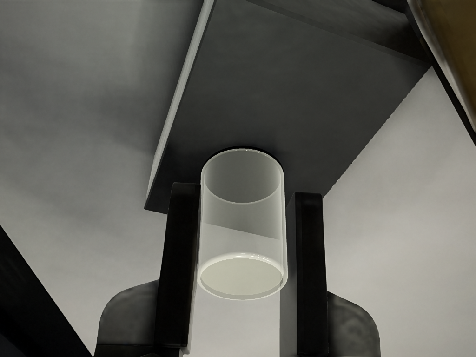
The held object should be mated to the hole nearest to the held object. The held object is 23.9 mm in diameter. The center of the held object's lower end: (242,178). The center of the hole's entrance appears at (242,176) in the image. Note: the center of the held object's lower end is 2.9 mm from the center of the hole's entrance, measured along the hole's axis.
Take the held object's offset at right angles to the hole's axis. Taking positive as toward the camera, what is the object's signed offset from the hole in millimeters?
+2 mm
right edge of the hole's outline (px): (283,176)
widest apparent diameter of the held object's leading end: 83 px
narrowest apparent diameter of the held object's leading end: 56 px
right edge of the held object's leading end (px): (283,178)
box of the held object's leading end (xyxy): [201, 147, 283, 204]
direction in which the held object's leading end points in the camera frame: [0.01, -0.73, 0.68]
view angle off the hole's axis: 47°
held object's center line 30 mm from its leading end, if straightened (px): (242,269)
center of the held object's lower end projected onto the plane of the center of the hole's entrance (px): (242,170)
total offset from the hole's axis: 0.2 cm
